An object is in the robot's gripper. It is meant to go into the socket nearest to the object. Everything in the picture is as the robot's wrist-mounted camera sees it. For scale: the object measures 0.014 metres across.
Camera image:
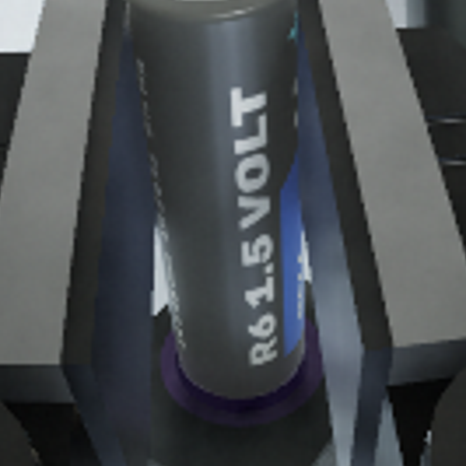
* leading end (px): (241, 350)
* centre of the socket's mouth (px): (242, 357)
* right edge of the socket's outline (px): (309, 351)
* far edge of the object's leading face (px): (237, 303)
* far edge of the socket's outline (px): (238, 306)
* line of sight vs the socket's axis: 36 degrees

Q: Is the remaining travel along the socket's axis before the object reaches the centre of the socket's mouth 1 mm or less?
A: yes
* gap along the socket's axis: 0 mm
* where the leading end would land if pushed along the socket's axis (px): (241, 353)

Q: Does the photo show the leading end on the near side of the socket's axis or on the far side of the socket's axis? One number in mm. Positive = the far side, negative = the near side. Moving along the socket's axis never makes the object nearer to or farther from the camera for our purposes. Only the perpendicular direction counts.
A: 1

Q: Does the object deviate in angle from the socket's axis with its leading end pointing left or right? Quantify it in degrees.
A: 0 degrees

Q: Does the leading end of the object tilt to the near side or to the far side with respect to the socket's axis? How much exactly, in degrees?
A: 0 degrees
